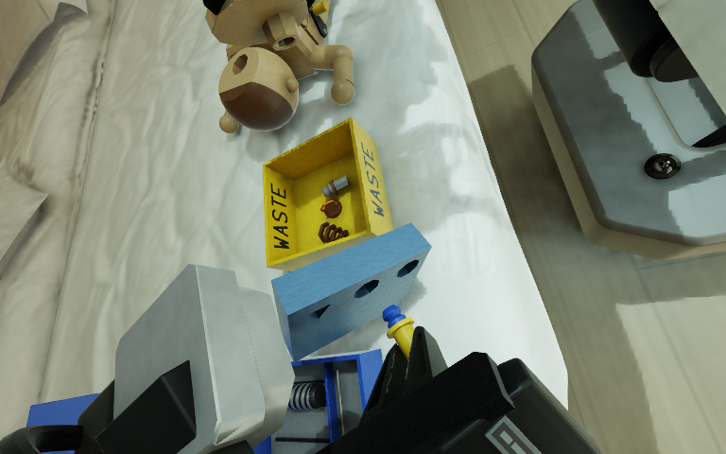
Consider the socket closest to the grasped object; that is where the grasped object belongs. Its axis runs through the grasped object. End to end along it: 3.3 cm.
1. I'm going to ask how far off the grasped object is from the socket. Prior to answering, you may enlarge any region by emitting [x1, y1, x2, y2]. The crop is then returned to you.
[310, 230, 440, 360]
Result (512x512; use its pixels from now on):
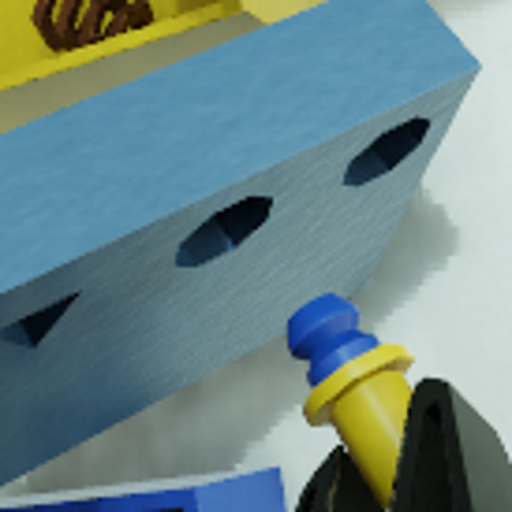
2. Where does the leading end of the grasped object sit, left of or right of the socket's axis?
right
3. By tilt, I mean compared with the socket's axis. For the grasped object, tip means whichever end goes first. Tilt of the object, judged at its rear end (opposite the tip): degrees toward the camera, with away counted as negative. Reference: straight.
3°
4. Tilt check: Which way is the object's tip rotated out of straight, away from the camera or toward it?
The tip is rotated 3° away from the camera.
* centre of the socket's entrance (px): (224, 232)
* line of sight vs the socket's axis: 70°
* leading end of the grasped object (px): (311, 311)
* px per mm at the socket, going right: 5.6
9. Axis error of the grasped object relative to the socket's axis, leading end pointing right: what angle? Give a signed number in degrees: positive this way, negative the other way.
2
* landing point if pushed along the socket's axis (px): (246, 215)
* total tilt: 4°
